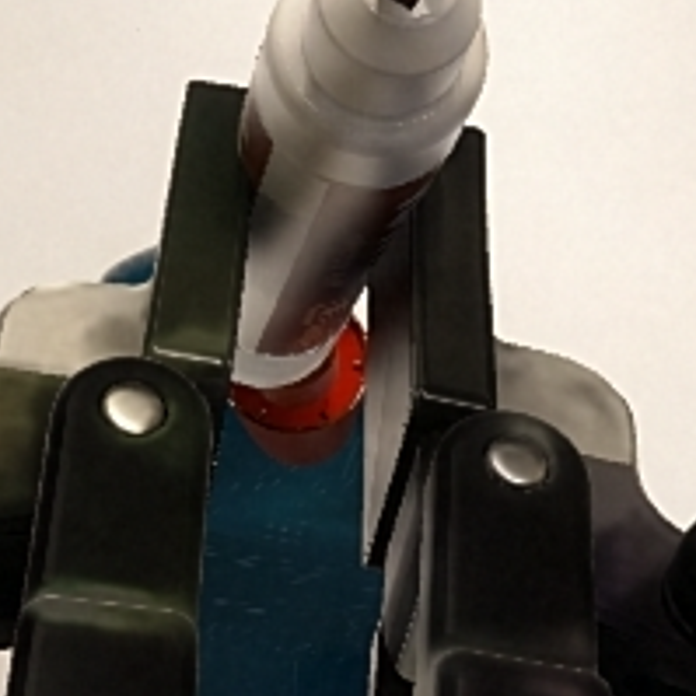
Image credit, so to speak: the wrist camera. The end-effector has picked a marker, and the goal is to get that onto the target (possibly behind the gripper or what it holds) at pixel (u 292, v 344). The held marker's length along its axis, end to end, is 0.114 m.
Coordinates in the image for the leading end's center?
(263, 313)

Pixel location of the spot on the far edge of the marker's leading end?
(255, 240)

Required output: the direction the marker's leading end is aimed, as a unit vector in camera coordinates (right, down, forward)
[-0.10, 0.25, 0.96]

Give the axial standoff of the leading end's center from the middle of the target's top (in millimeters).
2.1 mm

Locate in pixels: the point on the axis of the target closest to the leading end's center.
(291, 337)

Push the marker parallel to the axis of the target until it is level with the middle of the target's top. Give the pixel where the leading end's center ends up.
(264, 319)

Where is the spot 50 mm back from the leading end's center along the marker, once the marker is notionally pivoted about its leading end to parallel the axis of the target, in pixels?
(235, 130)

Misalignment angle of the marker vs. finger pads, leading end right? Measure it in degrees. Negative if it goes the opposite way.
0

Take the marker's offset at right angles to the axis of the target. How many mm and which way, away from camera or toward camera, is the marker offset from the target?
3.6 mm away from the camera.

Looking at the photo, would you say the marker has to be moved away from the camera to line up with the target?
No

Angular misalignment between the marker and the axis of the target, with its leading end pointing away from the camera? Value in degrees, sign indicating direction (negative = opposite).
9

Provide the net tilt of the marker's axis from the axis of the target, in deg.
12 degrees
